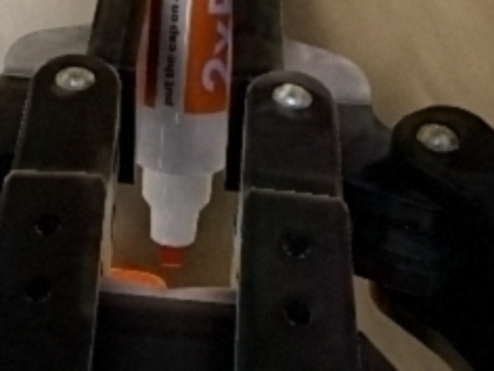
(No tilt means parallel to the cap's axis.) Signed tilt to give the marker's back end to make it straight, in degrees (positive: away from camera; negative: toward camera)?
+12°
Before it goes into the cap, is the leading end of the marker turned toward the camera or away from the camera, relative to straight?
away
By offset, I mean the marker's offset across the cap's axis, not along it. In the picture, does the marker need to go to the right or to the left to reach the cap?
It needs to go to the left.
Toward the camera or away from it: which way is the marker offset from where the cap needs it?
Toward
